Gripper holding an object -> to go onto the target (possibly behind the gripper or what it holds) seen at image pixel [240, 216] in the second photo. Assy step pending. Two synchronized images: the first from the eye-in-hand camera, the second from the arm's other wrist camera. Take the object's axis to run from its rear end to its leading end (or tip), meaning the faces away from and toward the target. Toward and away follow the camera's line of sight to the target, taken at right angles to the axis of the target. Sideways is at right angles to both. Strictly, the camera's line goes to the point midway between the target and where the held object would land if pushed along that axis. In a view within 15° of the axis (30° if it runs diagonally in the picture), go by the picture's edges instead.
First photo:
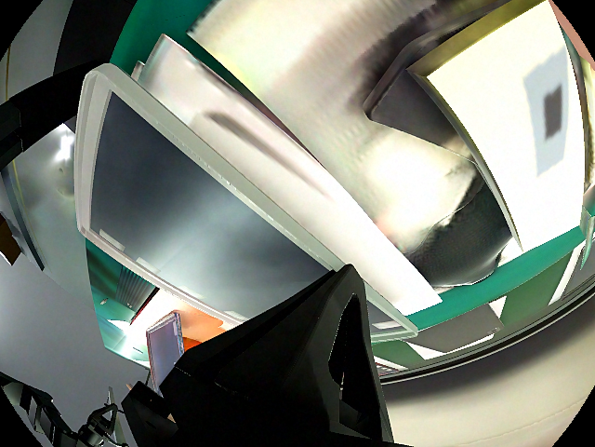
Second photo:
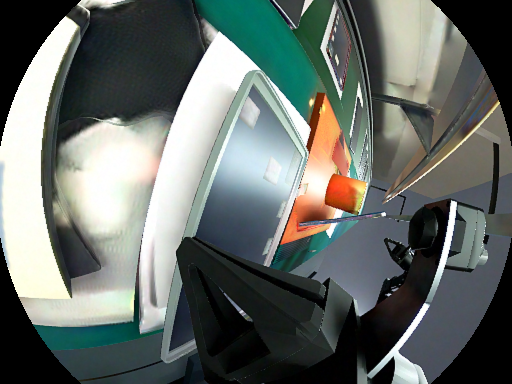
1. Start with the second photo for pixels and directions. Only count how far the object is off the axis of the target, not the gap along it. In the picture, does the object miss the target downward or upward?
It misses downward in the picture.
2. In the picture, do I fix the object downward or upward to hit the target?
Fix it upward in the picture.
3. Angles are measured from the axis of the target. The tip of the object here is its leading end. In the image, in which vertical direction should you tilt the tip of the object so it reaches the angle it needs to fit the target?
Up
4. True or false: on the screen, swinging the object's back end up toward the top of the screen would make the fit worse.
True
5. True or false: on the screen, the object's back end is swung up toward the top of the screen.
True
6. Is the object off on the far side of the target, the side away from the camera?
No
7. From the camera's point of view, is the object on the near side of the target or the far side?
The near side.
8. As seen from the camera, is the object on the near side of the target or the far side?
near
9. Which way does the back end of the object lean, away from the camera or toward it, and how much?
Away from the camera, 7 degrees.
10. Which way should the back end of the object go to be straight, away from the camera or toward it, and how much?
Toward the camera, 7 degrees.
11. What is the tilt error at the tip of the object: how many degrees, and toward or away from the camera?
7° toward the camera
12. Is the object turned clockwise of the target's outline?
Yes.
